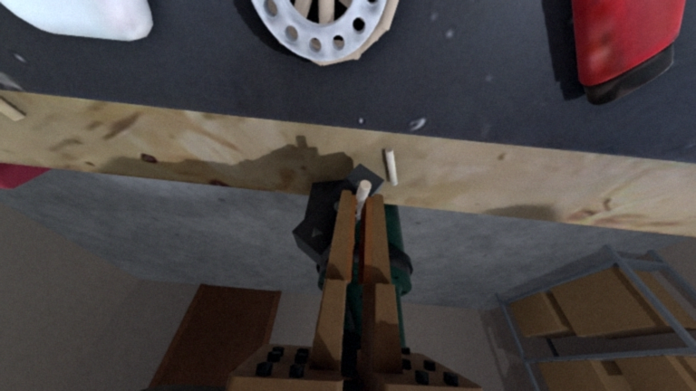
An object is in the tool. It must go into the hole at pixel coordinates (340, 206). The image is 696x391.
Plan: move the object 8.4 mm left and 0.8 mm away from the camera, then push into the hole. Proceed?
No. Swing the object's tail end 3° toward the camera, pivoting on its leading end. Then make that move, and guide it straight in.
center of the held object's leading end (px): (356, 211)
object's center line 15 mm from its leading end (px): (361, 195)
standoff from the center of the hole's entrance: 0.7 mm
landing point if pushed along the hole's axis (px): (356, 212)
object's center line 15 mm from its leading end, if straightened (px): (361, 197)
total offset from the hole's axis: 8.5 mm
